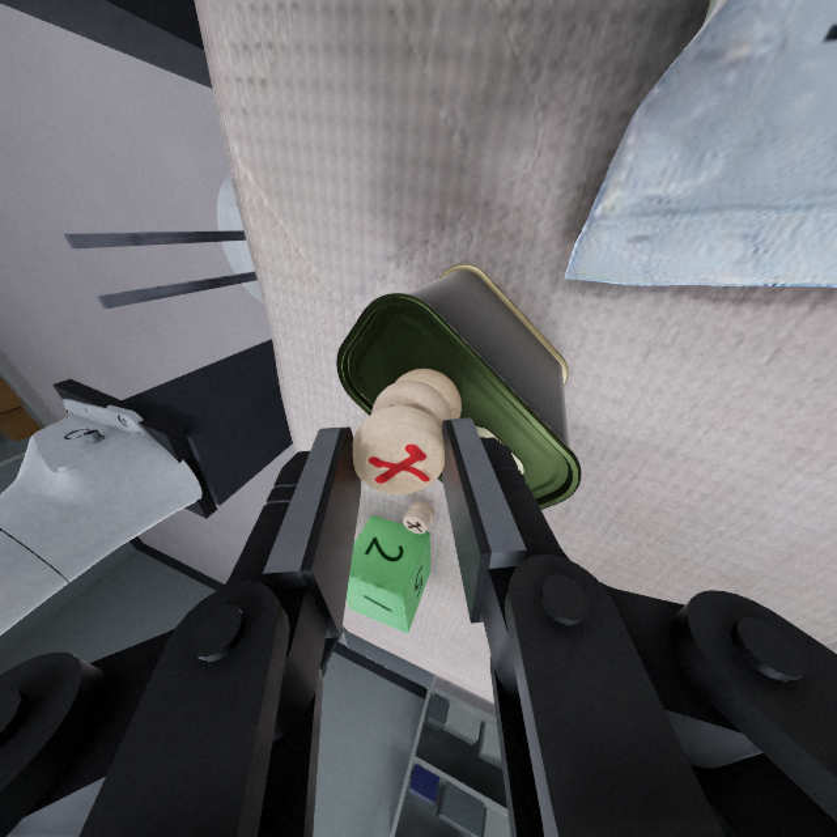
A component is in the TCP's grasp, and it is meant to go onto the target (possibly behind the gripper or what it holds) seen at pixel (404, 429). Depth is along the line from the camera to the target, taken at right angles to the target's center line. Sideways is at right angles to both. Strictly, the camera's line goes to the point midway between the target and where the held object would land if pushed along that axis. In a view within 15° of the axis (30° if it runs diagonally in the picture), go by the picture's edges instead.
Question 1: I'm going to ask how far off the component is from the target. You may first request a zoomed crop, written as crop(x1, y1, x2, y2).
crop(340, 370, 490, 520)
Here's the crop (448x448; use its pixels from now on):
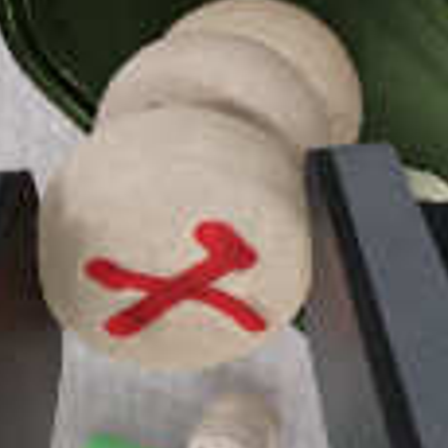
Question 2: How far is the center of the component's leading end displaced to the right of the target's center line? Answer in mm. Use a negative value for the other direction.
0.4
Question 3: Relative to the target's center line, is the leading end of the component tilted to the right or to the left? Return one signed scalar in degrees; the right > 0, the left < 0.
-21
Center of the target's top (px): (193,175)
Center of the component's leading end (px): (176,207)
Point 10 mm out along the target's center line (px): (150,236)
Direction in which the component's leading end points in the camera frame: [-0.07, -0.56, 0.83]
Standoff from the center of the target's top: 5.6 mm
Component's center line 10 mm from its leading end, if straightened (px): (129,275)
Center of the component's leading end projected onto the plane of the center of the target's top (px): (198,175)
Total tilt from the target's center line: 24°
